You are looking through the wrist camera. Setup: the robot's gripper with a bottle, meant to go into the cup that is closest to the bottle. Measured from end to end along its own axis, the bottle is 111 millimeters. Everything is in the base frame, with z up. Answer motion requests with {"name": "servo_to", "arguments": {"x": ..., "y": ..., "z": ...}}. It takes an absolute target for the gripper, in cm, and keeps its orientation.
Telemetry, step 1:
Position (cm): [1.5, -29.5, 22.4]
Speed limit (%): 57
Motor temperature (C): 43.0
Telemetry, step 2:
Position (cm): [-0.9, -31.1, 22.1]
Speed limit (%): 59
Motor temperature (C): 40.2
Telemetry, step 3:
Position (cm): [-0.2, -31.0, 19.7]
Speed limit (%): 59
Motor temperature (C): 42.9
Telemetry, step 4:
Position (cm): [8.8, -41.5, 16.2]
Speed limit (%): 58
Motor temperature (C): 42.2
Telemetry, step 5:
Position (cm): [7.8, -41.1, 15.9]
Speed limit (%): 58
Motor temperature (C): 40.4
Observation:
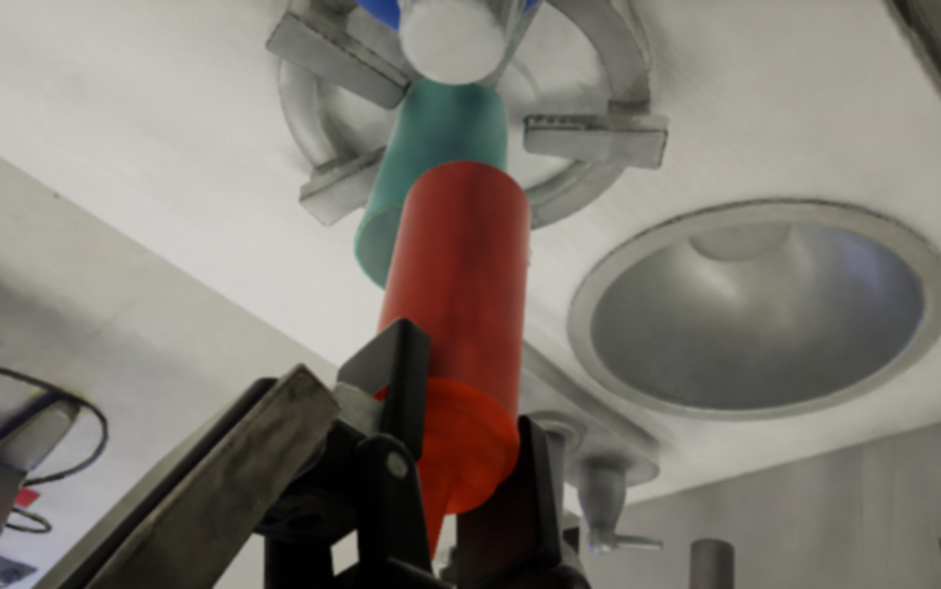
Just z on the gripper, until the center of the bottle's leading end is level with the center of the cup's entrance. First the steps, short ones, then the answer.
Now at [7.8, -41.1, 15.9]
Move by [0.0, 0.0, -0.9]
x: 7.8 + 0.0 = 7.8
y: -41.1 + 0.0 = -41.1
z: 15.9 - 0.9 = 15.0
=> {"name": "servo_to", "arguments": {"x": 7.8, "y": -41.1, "z": 15.0}}

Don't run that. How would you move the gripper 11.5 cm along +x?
{"name": "servo_to", "arguments": {"x": 19.3, "y": -41.1, "z": 15.9}}

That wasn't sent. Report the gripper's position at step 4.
[8.8, -41.5, 16.2]
